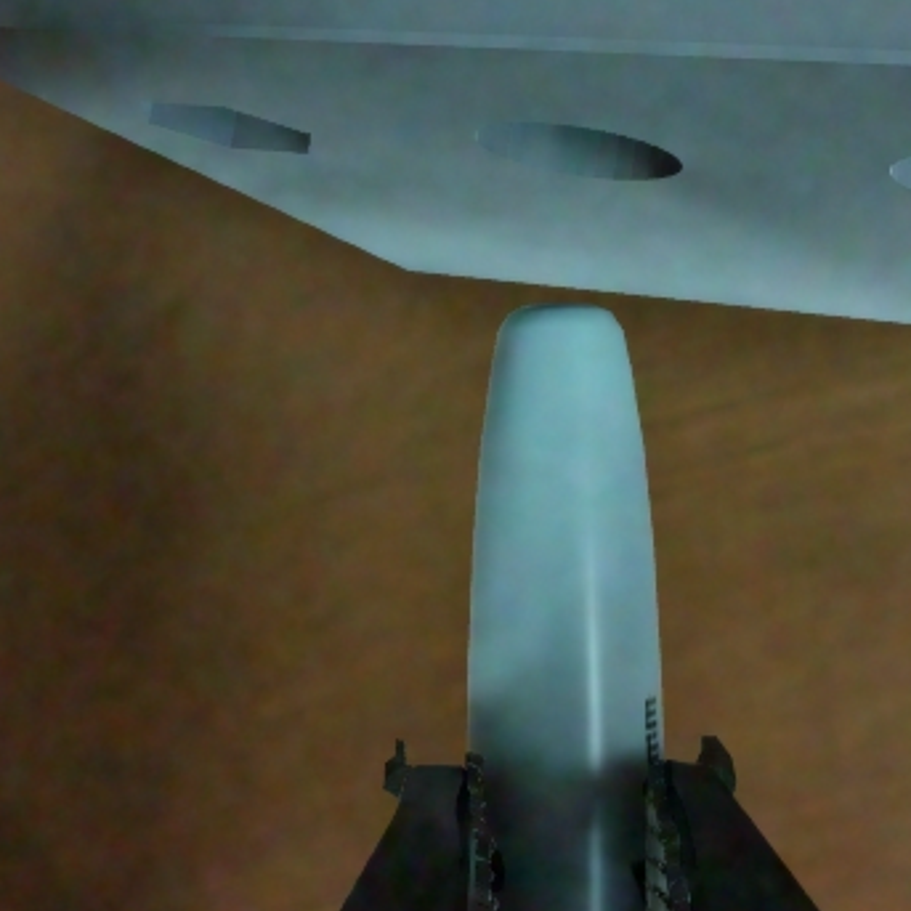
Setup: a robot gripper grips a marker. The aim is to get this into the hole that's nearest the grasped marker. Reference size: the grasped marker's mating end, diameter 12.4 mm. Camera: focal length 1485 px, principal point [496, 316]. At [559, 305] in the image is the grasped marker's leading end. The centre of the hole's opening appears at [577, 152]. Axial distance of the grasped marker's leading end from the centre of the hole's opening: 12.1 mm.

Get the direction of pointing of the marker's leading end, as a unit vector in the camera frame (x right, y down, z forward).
[-0.01, -1.00, 0.07]

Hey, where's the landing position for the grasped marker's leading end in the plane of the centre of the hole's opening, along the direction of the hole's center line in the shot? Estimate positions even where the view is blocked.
[589, 122]

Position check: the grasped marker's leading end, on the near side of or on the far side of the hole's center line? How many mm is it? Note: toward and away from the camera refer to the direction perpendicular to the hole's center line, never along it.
near side, 8.9 mm

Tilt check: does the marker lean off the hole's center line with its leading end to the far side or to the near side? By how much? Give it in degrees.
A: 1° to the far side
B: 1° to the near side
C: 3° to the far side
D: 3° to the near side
D

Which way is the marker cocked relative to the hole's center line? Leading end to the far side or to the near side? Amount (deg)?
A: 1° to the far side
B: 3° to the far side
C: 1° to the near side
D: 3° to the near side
D

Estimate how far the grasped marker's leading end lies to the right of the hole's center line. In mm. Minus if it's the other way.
0.4

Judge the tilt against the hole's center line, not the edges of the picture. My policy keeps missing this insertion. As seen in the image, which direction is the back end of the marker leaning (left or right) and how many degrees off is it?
Right, 10 degrees

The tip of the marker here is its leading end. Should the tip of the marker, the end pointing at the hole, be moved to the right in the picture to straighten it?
Yes

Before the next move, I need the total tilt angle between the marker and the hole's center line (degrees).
10°
